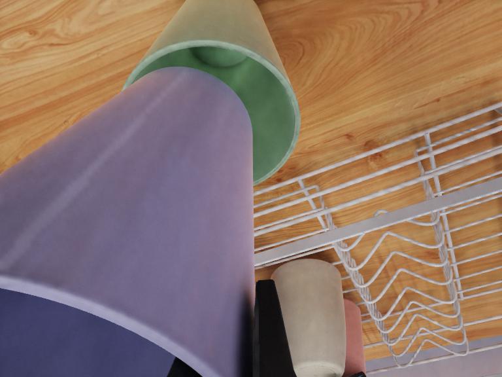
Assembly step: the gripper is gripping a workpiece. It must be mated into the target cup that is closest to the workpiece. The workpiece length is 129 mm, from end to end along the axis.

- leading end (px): (187, 129)
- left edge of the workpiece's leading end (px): (123, 114)
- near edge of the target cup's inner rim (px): (223, 47)
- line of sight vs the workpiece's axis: 31.1°
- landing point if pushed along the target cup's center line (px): (189, 120)
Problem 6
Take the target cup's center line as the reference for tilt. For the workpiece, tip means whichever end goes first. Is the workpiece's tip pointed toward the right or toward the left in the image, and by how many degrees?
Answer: Toward the right, 7.7°
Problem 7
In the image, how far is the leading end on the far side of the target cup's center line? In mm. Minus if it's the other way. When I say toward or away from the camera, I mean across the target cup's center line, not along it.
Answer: -3
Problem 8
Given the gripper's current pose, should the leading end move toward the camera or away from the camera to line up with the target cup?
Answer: away
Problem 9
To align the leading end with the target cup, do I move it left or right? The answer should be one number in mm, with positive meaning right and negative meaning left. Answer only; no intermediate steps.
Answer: 10
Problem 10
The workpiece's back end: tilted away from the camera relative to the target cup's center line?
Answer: no
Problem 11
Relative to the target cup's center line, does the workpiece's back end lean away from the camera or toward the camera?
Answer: toward
